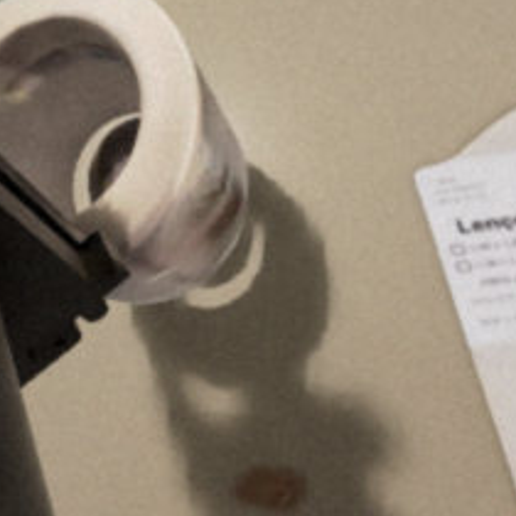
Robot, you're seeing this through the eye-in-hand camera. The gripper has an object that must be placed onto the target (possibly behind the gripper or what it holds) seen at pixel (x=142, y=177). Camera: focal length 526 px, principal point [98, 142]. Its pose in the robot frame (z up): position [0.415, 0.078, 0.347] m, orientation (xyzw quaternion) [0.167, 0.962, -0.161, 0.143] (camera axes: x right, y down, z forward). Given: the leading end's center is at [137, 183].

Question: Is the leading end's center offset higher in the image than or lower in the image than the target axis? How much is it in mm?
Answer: lower, 3.9 mm
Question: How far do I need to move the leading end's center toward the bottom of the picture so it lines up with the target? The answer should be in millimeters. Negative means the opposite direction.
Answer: -3.9
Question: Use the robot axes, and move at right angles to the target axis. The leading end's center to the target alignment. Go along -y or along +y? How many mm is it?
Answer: -y, 3.3 mm
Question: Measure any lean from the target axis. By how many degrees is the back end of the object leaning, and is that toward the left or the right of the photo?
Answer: 3°, toward the left.
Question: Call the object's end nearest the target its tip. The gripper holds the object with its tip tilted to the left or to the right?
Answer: The tip is tilted to the right.
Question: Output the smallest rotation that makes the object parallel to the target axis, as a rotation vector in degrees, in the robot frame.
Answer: [-5, -2, 0]
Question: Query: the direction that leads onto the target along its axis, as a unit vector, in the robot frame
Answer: [0.00, 0.00, -1.00]
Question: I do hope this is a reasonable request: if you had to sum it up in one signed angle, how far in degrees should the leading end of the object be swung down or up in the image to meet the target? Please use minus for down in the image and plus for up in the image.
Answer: +4°
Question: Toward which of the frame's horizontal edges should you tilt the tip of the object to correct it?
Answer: Toward the top edge
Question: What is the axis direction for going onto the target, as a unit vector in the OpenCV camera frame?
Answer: [0.33, 0.26, 0.91]
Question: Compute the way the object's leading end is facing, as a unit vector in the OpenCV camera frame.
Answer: [0.38, 0.32, 0.87]
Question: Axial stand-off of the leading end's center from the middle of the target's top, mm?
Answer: Unclear from this far: roughly 0 to 17 mm. A closer look would settle it.
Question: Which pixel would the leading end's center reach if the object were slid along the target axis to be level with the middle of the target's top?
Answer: [140, 185]
